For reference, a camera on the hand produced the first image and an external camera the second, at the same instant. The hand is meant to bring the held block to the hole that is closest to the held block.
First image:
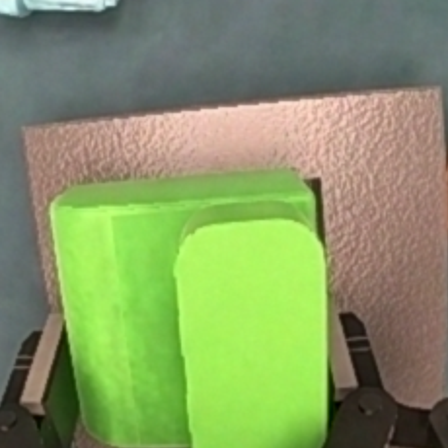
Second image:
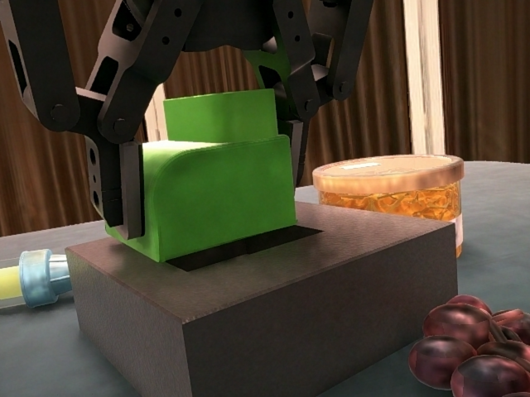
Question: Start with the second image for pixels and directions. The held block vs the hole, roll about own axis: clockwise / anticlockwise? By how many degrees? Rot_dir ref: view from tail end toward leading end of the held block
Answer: 1° clockwise

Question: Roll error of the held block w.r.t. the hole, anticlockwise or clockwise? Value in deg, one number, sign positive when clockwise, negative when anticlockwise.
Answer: 1

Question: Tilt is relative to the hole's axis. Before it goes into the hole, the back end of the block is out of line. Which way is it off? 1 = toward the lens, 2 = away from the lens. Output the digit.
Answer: 1

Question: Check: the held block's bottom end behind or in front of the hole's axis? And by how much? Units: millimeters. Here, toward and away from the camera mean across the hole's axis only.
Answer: 1.7 mm behind

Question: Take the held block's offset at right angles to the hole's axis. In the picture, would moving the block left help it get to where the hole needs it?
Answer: No

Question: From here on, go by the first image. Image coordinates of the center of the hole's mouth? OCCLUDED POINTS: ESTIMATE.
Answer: [220, 295]

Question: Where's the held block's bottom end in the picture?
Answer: [191, 283]

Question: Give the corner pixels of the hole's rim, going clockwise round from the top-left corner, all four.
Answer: [98, 199], [321, 177], [331, 382], [127, 398]

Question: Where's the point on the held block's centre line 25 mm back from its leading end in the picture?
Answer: [186, 316]

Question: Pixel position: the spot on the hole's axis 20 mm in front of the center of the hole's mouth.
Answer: [219, 318]

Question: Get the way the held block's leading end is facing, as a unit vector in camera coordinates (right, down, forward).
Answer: [0.06, -0.19, 0.98]

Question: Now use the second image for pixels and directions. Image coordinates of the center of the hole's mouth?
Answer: [221, 237]

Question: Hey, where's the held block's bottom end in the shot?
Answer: [198, 228]

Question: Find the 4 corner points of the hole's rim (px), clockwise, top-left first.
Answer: [124, 244], [242, 214], [325, 231], [189, 273]

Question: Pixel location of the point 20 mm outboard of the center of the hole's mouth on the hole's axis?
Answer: [215, 193]

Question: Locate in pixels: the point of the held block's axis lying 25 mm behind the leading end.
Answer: [191, 172]

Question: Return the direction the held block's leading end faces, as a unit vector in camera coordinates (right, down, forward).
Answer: [0.09, 0.97, 0.20]

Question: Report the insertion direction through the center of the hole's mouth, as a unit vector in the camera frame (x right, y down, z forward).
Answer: [0.11, 0.98, 0.18]

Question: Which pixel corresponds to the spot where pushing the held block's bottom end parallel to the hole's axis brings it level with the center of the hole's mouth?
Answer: [199, 239]

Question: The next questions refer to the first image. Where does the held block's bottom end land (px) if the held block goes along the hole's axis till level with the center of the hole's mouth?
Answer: [192, 278]

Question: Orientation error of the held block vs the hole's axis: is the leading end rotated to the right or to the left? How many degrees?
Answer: 0°
